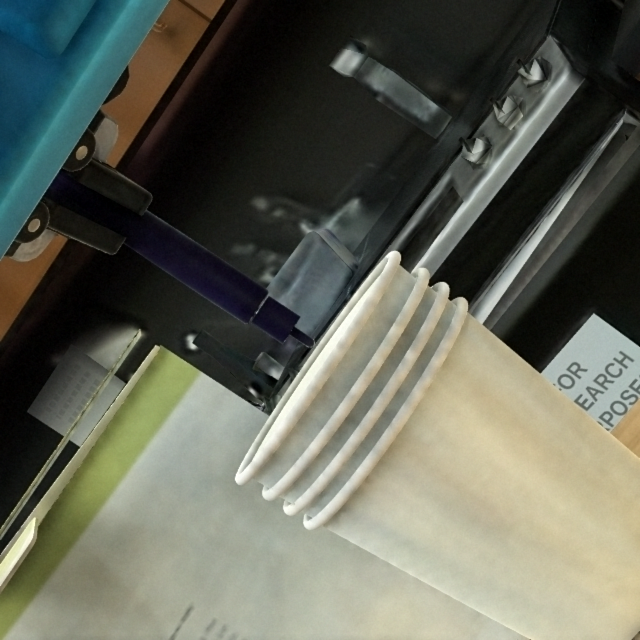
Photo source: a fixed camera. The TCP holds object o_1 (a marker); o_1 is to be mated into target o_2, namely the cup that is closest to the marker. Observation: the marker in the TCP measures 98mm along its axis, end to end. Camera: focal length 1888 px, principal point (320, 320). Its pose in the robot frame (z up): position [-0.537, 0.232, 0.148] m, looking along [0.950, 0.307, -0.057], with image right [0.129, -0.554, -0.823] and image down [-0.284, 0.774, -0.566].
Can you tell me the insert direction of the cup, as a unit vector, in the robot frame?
[0.00, 0.00, -1.00]

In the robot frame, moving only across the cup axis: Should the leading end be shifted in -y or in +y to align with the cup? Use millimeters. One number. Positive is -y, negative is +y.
-4

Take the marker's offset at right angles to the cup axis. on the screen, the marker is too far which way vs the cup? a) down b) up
b

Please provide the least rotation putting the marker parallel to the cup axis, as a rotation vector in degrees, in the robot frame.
[2, -3, 0]

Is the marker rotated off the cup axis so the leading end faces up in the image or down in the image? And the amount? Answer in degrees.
Up, 1 degree

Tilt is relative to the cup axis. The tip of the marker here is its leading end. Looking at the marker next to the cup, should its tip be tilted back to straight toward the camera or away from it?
Its tip should be tilted back away from the camera.

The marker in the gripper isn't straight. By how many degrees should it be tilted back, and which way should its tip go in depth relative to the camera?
3°, tip away from the camera

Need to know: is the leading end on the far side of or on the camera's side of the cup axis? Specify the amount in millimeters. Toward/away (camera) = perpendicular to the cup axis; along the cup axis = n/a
Unclear from this view: somewhere between 7 mm to the camera's side and 10 mm to the far side. I'd look again from closer, or from another side.
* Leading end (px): (314, 345)
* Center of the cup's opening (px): (314, 365)
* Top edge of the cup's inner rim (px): (388, 257)
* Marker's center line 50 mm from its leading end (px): (165, 247)
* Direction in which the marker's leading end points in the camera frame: [0.83, 0.55, 0.00]
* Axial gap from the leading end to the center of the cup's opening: 3 mm
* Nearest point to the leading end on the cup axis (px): (305, 358)
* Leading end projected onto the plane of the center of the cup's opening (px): (323, 351)
